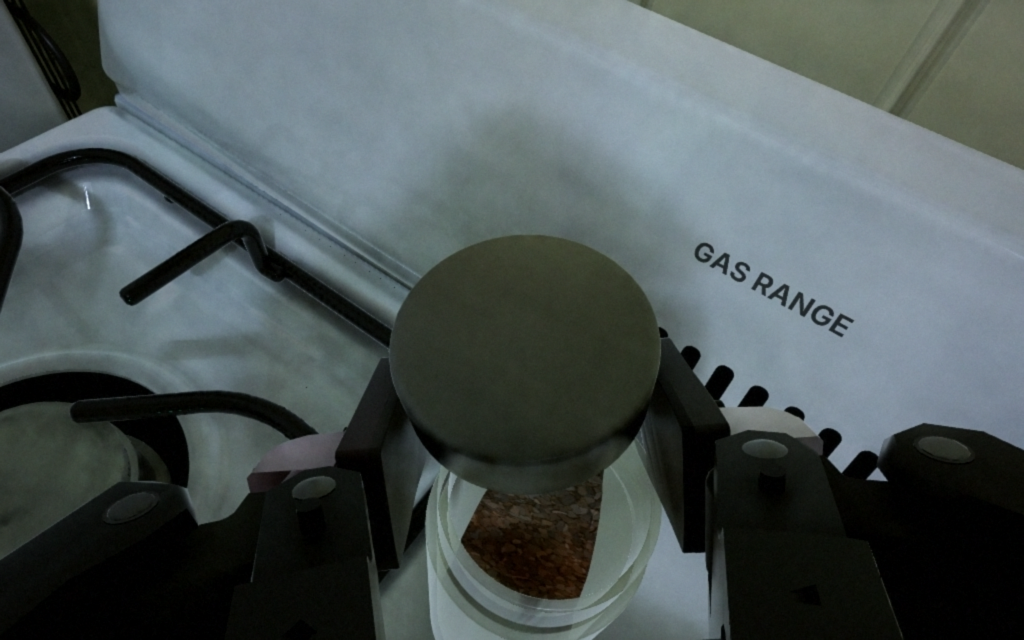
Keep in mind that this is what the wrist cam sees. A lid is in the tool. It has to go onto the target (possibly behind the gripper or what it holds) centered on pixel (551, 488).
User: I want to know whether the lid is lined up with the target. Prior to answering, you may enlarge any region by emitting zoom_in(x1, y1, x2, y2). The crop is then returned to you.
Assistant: zoom_in(240, 100, 780, 640)
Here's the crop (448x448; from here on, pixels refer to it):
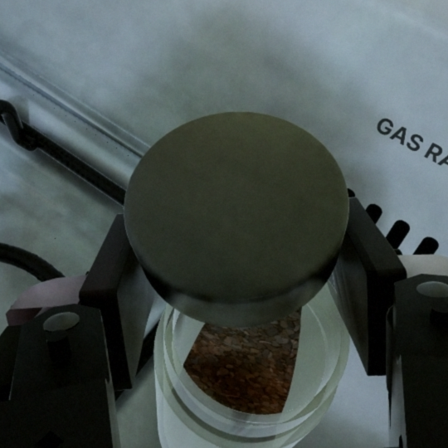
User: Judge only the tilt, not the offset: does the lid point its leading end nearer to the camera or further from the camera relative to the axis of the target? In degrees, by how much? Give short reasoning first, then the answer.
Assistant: Leading end at [237, 229]
10 mm back along its center line: [235, 204]
If it were straight, that would be at [243, 202]
The difference has a component of 3.8 px nearer to the camera
At about 4.1 px/mm, that's 3.8 / 4.1 = 0.9 mm
Its back end leans asin(0.9 / 10) = 5° that way, so its leading end points further from the camera
Answer: Further, 5°
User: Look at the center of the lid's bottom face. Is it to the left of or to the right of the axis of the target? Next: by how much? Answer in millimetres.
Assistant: Left, 9.4 mm
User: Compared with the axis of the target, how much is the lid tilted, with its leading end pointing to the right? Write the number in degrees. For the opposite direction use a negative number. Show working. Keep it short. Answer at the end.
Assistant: Leading end at [237, 229]
10 mm back along its center line: [235, 204]
If it were straight, that would be at [243, 202]
The difference has a component of 6.9 px to the left
At about 5.01 px/mm, that's 6.9 / 5.01 = 1.4 mm
Its back end leans asin(1.4 / 10) = 8° that way, so its leading end points to the right
Answer: +8
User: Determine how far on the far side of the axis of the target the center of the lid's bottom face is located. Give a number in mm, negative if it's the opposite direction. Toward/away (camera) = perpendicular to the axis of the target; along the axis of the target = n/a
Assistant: +16.7
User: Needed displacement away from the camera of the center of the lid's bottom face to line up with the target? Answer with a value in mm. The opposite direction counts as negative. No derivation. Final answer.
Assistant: -16.7
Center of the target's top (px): [258, 322]
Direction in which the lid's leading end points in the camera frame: [0.06, 0.56, 0.83]
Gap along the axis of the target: 5.3 mm
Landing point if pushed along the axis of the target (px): [235, 241]
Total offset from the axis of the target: 19.2 mm
